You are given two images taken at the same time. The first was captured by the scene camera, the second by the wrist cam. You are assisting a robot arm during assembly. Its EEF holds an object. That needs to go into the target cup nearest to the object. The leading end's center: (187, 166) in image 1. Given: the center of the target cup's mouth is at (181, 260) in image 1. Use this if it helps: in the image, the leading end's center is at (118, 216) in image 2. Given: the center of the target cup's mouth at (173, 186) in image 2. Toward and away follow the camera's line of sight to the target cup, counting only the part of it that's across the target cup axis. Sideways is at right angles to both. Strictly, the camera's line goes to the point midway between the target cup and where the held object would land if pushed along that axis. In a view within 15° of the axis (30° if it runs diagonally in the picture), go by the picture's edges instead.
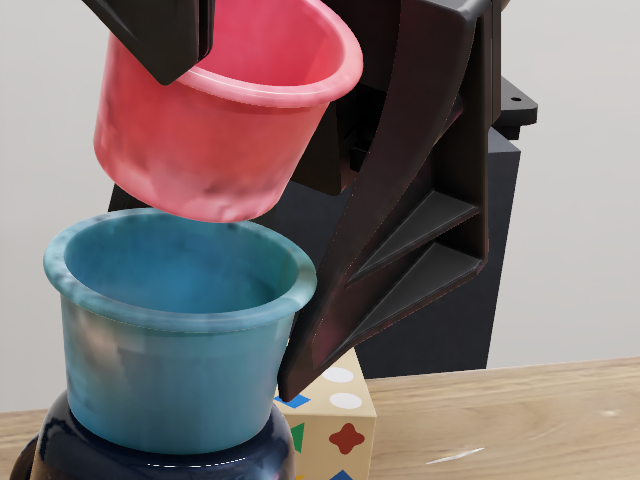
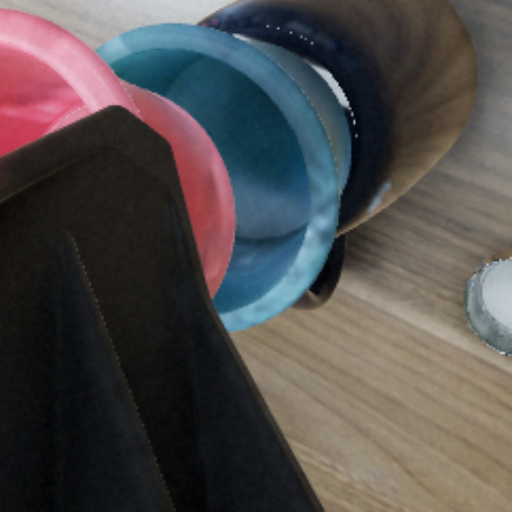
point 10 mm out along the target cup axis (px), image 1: (184, 227)
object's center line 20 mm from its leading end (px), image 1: (207, 105)
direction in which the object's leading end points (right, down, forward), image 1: [-0.30, 0.79, 0.53]
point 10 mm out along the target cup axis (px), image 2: (153, 197)
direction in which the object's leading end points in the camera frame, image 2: [0.59, 0.00, 0.81]
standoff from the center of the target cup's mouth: 29 mm
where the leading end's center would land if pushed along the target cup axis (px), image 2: (182, 180)
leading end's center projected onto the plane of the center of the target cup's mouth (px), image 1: (178, 264)

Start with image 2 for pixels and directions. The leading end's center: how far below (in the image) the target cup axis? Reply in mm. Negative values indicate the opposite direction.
0

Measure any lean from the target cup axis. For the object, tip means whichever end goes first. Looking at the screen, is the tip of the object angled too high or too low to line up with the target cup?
Too low

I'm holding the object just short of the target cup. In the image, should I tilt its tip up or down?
Up

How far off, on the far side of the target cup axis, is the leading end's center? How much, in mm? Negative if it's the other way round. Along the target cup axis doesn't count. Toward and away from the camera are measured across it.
-3

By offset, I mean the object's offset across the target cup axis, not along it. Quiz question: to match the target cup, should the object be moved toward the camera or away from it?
Away from it

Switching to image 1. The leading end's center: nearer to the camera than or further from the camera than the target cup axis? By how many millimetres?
3 mm nearer

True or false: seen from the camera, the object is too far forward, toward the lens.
True

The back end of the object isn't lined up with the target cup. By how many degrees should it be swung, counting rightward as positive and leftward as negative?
-11°

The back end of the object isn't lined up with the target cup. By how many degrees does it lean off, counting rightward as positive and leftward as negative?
+11°
